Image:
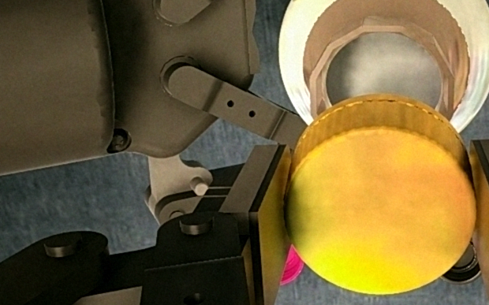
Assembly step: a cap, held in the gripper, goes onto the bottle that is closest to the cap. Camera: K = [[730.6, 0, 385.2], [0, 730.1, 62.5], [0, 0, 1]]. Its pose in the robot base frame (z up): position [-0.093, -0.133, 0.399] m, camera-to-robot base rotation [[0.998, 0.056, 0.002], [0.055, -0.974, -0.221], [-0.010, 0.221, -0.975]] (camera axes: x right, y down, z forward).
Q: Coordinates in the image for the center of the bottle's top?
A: (382,96)
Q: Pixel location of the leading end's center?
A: (380,175)
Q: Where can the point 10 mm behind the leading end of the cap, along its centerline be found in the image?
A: (380,198)
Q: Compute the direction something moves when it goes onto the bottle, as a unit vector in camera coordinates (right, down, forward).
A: [0.01, -0.22, 0.98]
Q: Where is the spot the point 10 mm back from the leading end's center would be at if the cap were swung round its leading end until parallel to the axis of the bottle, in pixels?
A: (380,193)
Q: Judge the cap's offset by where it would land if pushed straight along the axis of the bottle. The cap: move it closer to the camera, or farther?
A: Closer
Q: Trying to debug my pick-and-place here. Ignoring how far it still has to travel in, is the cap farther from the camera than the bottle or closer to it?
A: Farther
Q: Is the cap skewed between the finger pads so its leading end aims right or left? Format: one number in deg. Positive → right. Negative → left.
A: 0
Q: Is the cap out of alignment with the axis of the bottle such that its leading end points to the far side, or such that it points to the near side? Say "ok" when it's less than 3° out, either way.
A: Near side
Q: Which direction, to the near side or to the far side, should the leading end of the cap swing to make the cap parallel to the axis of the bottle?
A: Far side
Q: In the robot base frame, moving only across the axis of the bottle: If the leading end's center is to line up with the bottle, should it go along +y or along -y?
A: +y
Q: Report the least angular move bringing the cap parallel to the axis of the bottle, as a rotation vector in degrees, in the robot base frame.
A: [-8, -1, 0]
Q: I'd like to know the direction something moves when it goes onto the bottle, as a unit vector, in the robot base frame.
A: [0.00, 0.00, -1.00]
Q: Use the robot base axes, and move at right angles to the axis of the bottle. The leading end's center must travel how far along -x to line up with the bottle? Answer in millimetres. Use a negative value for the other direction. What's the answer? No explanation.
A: 0.7
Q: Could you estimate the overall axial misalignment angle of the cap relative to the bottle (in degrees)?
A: 8°
